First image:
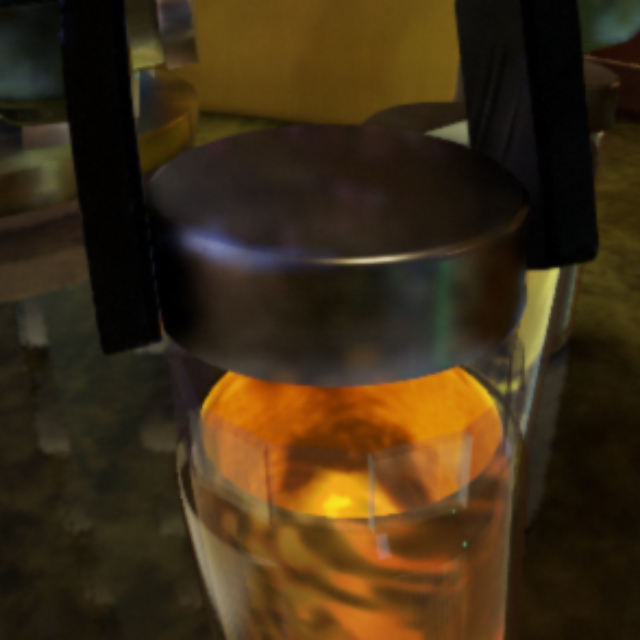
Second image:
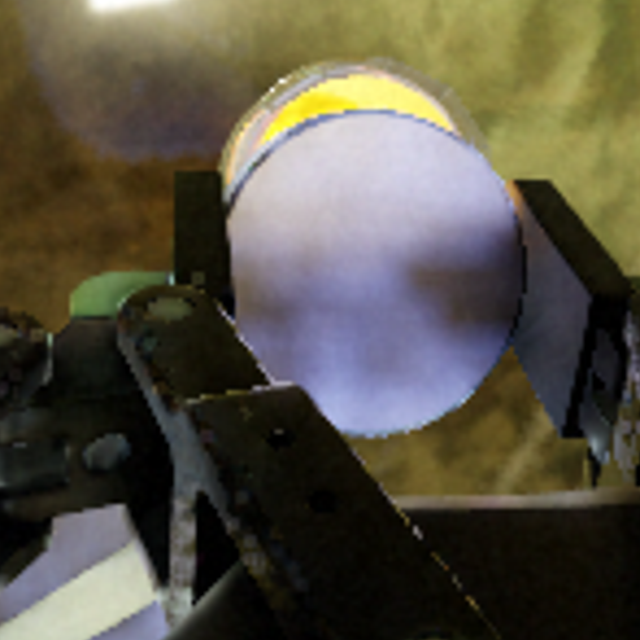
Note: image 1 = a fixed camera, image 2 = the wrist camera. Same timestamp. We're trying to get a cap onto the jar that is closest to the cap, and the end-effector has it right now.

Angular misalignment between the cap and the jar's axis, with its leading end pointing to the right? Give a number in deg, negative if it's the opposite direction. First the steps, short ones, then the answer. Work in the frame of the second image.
Leading end at (358, 265)
10 mm back along its center line: (368, 268)
If it were straight, that would be at (367, 267)
The difference has a component of 0.9 px to the right
At about 7.11 px/mm, that's 0.9 / 7.11 = 0.1 mm
Its back end leans asin(0.1 / 10) = 1° that way, so its leading end points to the left
Final answer: -1
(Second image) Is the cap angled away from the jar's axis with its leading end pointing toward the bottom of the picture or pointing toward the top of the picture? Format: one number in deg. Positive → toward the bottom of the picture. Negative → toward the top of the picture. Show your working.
Leading end at (358, 265)
10 mm back along its center line: (368, 268)
If it were straight, that would be at (367, 267)
The difference has a component of 0.8 px toward the bottom of the picture
At about 7.22 px/mm, that's 0.8 / 7.22 = 0.1 mm
Its back end leans asin(0.1 / 10) = 1° that way, so its leading end points toward the top of the picture
Final answer: -1
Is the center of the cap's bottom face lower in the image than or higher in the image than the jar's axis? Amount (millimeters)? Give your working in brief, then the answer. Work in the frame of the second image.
Leading end at (358, 265), jar at (369, 189)
Gap along the axis ≈ 2.2 mm
Pushed straight on, it lands at (357, 265)
Its miss has a component of 76.3 px toward the bottom of the picture
Scale that way ≈ 6.71 px/mm
Offset = 76.3 / 6.71 = 11.4 mm
Final answer: Lower, 11.4 mm
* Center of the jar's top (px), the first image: (349, 347)
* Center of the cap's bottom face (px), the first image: (338, 281)
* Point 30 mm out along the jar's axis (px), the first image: (365, 74)
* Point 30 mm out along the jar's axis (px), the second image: (399, 179)
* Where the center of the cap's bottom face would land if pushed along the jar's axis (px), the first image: (338, 297)
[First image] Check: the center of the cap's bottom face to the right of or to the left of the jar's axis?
Left
